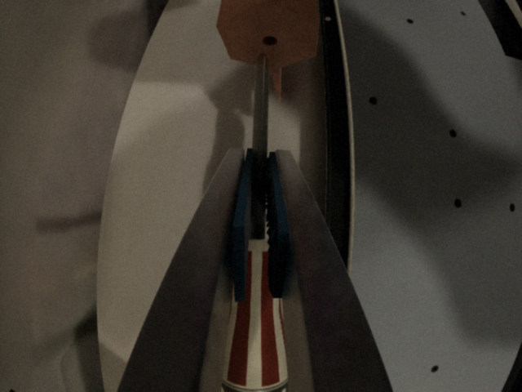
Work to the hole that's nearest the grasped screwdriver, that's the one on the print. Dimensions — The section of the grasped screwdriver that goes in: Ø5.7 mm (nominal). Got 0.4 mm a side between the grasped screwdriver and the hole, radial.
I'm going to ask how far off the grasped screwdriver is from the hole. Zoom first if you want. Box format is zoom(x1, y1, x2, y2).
zoom(230, 30, 330, 130)
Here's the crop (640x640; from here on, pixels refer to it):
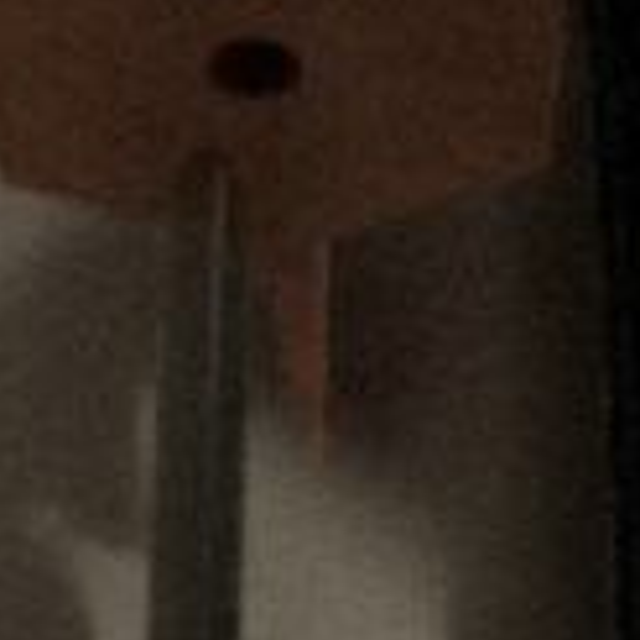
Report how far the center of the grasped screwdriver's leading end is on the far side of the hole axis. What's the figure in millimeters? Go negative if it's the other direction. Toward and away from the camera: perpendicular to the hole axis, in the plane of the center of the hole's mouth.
1.9
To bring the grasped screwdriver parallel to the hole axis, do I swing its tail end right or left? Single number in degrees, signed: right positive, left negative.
0
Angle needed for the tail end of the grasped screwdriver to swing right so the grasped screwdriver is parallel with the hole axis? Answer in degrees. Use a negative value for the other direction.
0
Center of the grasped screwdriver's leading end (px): (210, 118)
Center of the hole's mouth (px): (254, 68)
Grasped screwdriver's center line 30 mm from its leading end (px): (195, 500)
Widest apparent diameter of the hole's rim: 95 px
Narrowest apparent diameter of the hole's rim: 58 px
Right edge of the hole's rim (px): (302, 71)
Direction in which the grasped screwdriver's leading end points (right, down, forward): [0.03, -0.99, 0.10]
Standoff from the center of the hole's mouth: 3.2 mm
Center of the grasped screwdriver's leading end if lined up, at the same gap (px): (253, 103)
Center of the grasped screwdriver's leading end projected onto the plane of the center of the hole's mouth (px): (211, 84)
